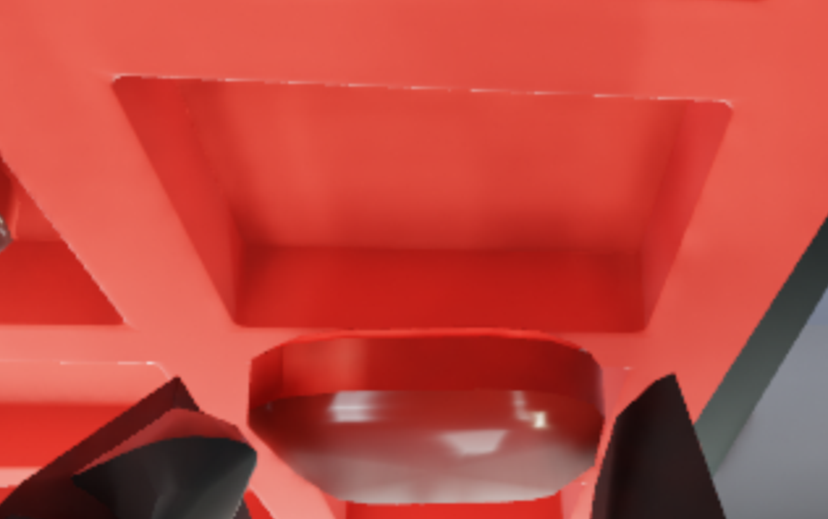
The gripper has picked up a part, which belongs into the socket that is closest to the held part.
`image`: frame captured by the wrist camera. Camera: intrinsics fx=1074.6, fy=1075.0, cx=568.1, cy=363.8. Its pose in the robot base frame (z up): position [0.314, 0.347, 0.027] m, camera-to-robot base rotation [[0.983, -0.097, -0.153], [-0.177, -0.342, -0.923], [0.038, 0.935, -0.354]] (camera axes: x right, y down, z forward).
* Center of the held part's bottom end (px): (437, 380)
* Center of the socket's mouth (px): (440, 238)
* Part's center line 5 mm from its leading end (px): (436, 428)
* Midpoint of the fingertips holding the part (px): (441, 410)
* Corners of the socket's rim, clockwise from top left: (105, 79), (748, 96), (644, 334), (232, 333)
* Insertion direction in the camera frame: [-0.04, -0.93, 0.35]
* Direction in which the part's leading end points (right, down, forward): [-0.03, -0.95, 0.31]
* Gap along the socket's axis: 15.0 mm
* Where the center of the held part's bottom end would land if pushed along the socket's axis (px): (438, 249)
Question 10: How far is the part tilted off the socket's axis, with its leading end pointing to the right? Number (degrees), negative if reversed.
0
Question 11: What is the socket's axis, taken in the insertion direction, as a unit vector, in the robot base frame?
[0.00, 0.00, -1.00]
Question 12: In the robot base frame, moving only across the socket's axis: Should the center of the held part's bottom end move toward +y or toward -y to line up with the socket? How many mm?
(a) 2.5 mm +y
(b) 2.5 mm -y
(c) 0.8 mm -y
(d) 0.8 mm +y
a
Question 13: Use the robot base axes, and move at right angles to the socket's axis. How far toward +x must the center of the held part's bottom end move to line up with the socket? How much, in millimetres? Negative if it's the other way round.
1.0
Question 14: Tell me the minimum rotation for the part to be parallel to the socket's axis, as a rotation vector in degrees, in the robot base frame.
[-3, 1, 0]
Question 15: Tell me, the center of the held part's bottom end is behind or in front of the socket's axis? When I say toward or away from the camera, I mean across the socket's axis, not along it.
Behind
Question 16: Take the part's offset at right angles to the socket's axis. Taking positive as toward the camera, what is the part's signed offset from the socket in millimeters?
-2.7 mm
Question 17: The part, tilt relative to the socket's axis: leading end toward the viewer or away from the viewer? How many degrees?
Toward, 3°
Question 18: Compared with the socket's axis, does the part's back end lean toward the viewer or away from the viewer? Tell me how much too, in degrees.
Away, 3°
